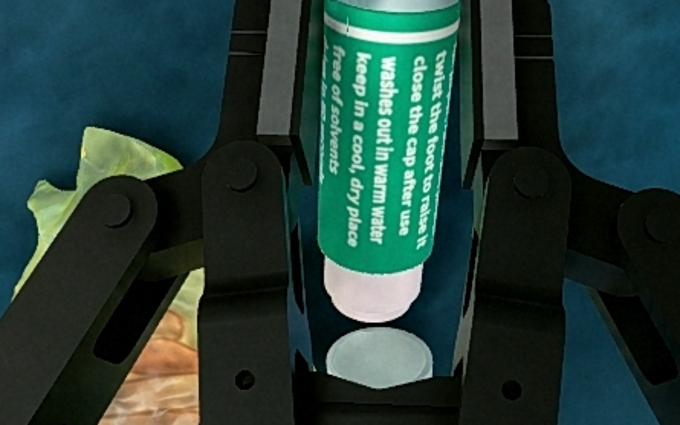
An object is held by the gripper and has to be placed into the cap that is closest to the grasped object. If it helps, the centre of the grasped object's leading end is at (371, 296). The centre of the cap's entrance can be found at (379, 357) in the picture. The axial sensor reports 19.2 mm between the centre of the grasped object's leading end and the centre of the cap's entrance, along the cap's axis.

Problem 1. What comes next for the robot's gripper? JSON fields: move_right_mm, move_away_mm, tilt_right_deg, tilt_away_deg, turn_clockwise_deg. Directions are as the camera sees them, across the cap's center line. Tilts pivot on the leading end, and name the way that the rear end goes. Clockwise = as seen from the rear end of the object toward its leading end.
{"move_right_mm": 1.7, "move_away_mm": 2.2, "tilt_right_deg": -4, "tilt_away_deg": 6, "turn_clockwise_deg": 0}
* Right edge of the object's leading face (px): (411, 298)
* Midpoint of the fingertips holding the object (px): (391, 7)
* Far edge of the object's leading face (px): (371, 272)
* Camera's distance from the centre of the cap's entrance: 19.9 cm
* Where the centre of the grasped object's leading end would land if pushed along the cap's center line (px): (372, 363)
